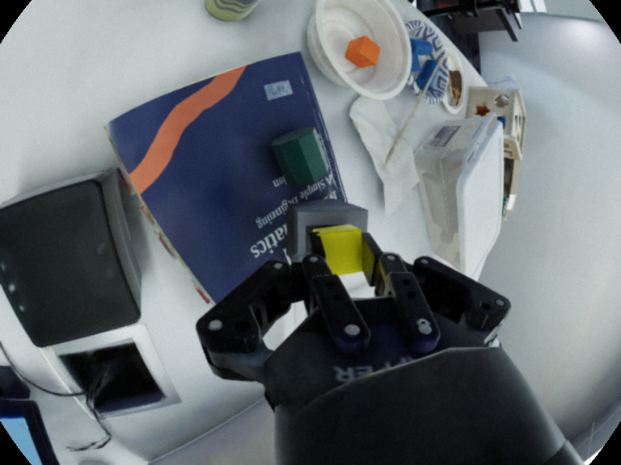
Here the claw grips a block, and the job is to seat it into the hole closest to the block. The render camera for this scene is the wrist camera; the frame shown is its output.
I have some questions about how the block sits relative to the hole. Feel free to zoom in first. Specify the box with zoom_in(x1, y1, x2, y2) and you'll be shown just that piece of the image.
zoom_in(280, 190, 380, 290)
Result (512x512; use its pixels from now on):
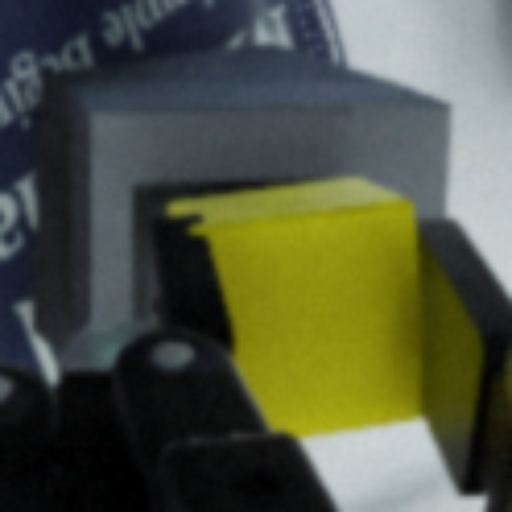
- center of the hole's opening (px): (224, 272)
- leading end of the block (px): (275, 285)
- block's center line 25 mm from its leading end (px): (307, 320)
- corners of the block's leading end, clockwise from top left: (165, 201), (360, 175), (378, 364), (189, 393)
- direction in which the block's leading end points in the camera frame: [-0.08, -0.13, 0.99]
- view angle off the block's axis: 15 degrees
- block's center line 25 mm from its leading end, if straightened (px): (322, 337)
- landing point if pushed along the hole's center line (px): (246, 253)
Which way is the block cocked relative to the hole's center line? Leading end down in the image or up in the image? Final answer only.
down
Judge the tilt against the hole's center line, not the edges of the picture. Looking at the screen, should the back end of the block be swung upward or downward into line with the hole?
downward
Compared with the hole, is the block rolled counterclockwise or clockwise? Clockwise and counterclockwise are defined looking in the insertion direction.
counterclockwise
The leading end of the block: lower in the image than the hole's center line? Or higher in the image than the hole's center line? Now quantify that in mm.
higher, 3.2 mm
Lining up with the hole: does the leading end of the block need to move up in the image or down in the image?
down
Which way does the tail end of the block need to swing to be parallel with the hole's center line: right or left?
right
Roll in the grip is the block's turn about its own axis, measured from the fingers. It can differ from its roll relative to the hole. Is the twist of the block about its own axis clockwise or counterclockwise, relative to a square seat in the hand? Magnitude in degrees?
counterclockwise, 7 degrees
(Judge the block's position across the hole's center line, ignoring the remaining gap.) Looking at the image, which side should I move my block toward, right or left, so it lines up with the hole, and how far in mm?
Left, 3.6 mm
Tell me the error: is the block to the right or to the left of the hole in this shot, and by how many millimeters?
To the right, 3.6 millimeters
